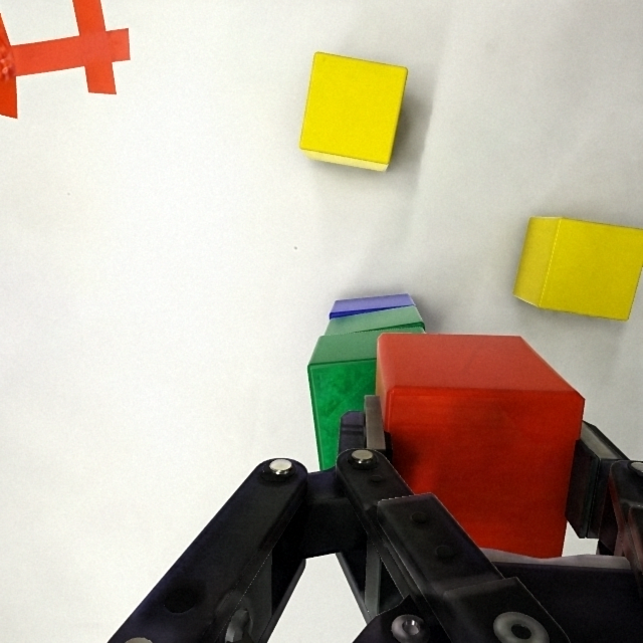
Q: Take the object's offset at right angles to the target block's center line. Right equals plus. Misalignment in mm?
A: 25.9 mm
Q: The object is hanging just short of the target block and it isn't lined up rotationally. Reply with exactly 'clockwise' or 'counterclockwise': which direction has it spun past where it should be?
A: clockwise
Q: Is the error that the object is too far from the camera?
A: No
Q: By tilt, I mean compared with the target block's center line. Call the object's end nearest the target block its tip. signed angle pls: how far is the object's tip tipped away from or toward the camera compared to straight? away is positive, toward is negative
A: -4.5°
